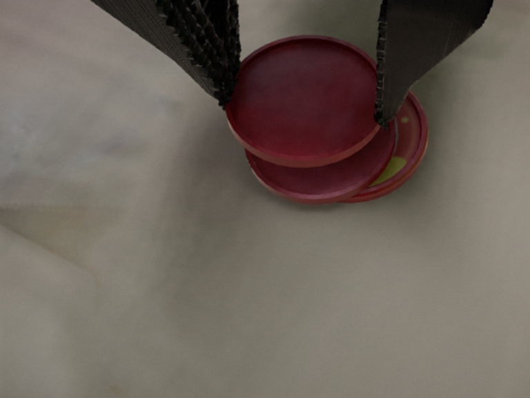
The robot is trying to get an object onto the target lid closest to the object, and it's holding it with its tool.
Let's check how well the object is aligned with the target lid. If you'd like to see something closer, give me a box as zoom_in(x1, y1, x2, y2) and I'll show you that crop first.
zoom_in(120, 0, 410, 290)
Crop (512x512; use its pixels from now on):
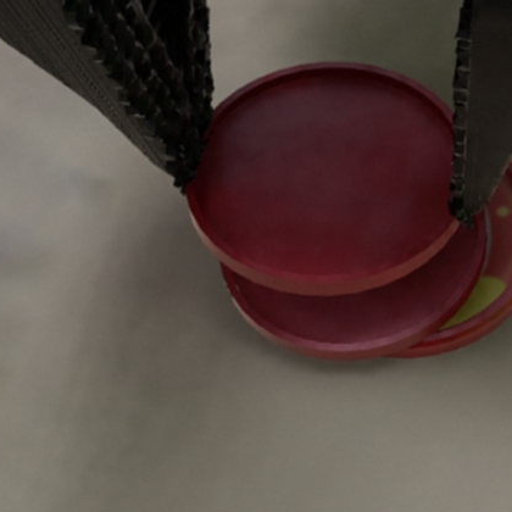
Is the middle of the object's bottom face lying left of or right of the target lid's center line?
left
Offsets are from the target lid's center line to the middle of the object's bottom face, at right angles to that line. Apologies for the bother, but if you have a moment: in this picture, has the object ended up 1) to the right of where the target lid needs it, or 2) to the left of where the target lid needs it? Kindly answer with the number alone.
2
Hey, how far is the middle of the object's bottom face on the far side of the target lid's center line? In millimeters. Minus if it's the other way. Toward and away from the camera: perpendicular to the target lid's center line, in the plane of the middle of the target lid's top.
1.1
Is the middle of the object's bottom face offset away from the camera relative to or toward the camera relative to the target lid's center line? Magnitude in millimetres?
away, 1.1 mm
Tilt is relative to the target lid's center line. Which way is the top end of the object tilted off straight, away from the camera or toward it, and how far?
Away from the camera, 3 degrees
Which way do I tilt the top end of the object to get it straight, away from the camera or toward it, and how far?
Toward the camera, 3 degrees
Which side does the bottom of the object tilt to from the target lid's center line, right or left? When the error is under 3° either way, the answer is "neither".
left
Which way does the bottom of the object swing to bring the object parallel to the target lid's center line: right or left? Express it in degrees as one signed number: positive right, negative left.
6
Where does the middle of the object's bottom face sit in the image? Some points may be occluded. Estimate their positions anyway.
(327, 182)
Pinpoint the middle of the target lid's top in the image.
(350, 232)
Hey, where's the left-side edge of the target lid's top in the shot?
(218, 262)
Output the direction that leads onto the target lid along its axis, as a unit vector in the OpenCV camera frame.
[0.18, 0.47, 0.86]
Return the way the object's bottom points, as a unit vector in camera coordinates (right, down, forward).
[0.09, 0.54, 0.84]
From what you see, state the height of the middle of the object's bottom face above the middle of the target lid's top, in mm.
15.3 mm
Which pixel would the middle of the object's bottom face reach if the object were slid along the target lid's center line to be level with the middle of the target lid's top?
(338, 229)
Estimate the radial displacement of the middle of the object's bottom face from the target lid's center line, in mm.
2.2 mm
